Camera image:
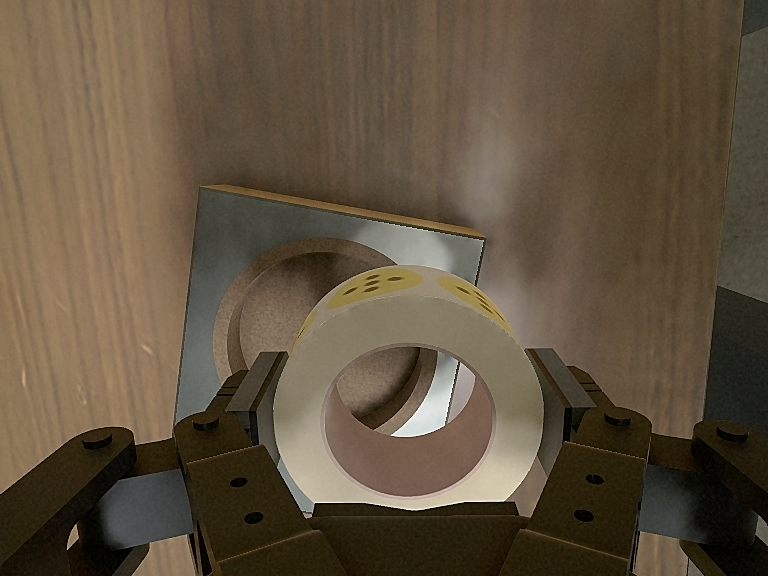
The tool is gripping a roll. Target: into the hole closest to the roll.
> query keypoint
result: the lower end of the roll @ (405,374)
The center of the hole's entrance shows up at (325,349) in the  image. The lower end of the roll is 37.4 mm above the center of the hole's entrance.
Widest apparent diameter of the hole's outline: 197 px
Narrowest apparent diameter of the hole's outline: 187 px
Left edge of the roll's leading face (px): (292,355)
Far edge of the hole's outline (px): (309,439)
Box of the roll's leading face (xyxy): [291, 264, 518, 472]
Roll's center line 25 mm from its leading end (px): (407,419)
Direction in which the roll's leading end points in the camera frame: [0.01, -0.28, 0.96]
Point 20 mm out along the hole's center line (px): (317,369)
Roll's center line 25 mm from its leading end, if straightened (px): (406,411)
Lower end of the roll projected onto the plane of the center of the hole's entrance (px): (403,336)

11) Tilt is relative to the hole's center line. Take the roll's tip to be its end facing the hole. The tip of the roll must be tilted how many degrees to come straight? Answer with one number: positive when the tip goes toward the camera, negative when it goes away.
-5°

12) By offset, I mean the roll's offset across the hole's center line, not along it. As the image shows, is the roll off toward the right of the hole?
Yes

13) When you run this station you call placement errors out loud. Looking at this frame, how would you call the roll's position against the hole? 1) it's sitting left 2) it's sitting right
2

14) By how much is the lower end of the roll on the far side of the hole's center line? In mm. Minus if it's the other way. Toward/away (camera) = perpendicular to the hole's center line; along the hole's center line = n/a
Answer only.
-9.6
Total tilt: 5°
